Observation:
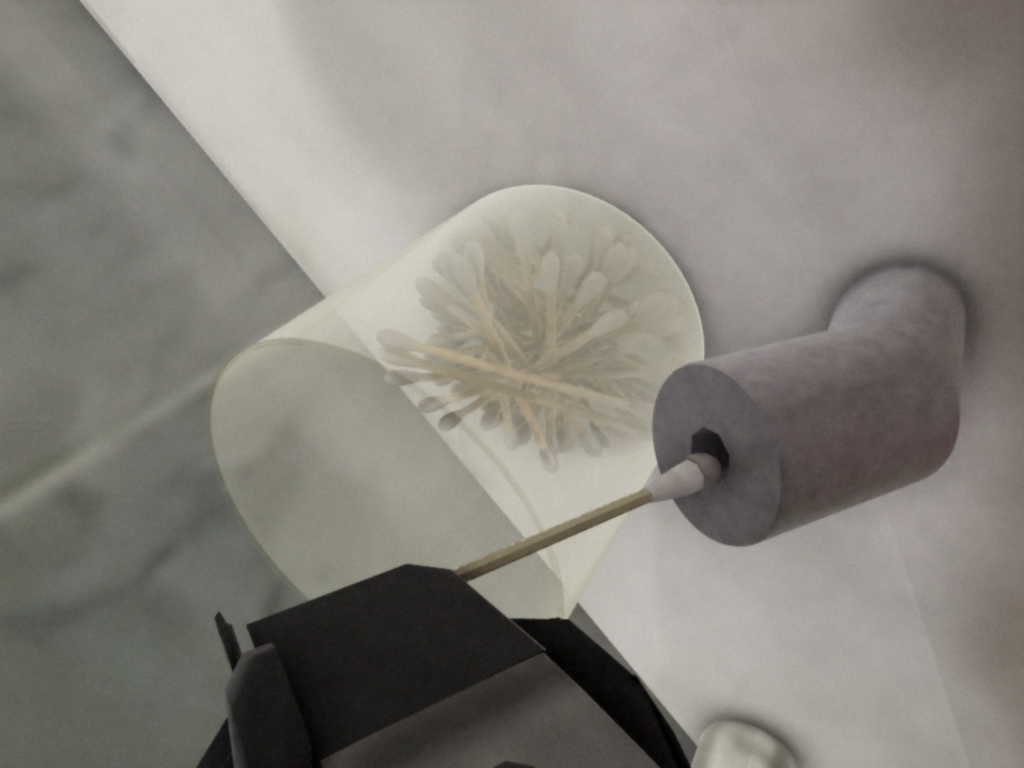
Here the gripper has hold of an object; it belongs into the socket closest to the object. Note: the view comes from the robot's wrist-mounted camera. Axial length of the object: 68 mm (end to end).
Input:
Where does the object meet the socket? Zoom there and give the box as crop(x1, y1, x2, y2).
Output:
crop(570, 330, 830, 590)
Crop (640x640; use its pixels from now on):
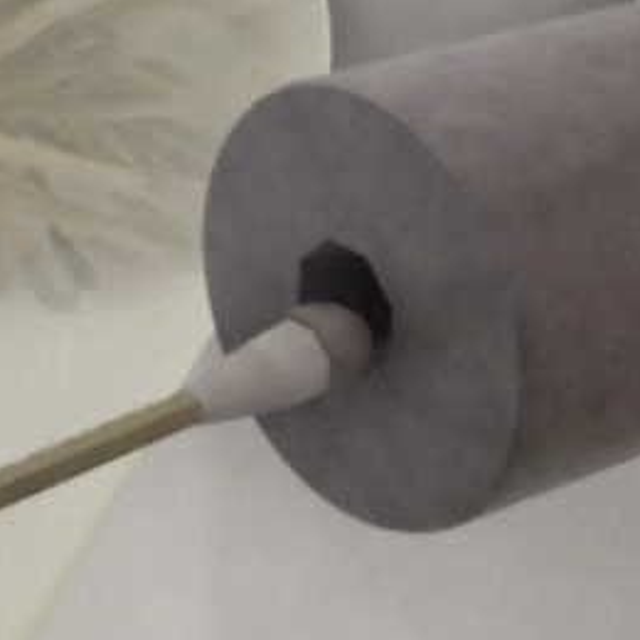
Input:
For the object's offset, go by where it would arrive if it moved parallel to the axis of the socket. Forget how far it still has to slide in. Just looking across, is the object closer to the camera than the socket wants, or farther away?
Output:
closer
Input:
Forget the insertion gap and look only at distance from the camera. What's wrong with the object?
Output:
Too close to the camera.
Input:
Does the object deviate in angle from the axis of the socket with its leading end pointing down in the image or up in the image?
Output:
Up
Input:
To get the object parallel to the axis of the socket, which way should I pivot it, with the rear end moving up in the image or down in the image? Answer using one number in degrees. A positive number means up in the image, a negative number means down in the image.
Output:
4
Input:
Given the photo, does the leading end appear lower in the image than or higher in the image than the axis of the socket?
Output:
Lower
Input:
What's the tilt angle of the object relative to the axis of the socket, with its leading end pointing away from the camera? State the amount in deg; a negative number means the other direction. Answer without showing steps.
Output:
1
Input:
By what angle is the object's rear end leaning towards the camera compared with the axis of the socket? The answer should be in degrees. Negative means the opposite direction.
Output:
1
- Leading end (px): [359, 333]
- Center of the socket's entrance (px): [343, 308]
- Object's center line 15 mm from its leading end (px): [162, 418]
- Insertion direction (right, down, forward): [0.89, -0.20, 0.42]
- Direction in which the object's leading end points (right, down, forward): [0.85, -0.26, 0.45]
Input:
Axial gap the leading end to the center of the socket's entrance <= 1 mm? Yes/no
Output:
Yes
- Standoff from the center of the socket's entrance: 0.9 mm
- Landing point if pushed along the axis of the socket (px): [370, 330]
